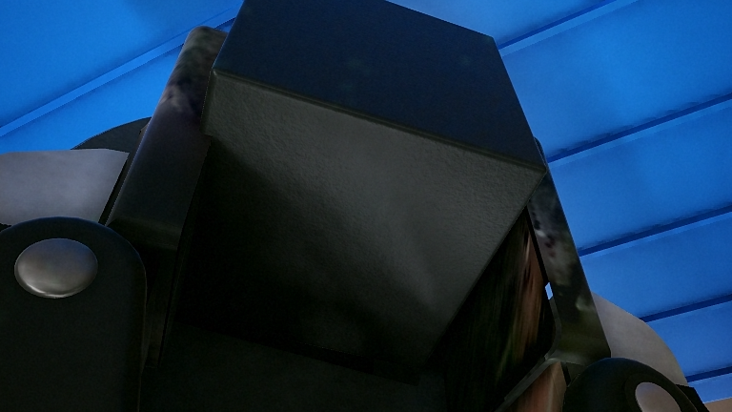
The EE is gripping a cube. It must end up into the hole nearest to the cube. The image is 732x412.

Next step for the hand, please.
Turn the cube 3° clockwise, as seen from its rear end. Then push it straight in.
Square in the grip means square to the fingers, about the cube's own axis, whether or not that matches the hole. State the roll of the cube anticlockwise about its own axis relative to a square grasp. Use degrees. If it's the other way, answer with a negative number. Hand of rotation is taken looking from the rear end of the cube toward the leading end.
-1
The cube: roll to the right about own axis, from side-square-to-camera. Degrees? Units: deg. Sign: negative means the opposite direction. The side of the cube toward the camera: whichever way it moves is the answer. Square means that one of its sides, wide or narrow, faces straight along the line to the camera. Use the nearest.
9
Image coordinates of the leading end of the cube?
[308, 253]
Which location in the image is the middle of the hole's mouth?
[304, 255]
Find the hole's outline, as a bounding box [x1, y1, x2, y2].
[139, 153, 419, 387]
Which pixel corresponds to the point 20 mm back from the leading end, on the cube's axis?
[347, 149]
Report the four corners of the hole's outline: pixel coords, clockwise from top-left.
[216, 153], [416, 216], [419, 387], [139, 312]
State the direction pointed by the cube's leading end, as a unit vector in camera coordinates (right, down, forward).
[-0.32, 0.75, 0.58]
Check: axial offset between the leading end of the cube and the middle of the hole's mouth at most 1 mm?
Yes
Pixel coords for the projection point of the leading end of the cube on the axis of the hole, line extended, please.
[305, 252]
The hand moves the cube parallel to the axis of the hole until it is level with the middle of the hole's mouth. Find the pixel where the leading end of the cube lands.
[307, 256]
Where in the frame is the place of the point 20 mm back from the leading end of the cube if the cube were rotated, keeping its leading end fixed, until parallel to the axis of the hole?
[348, 149]
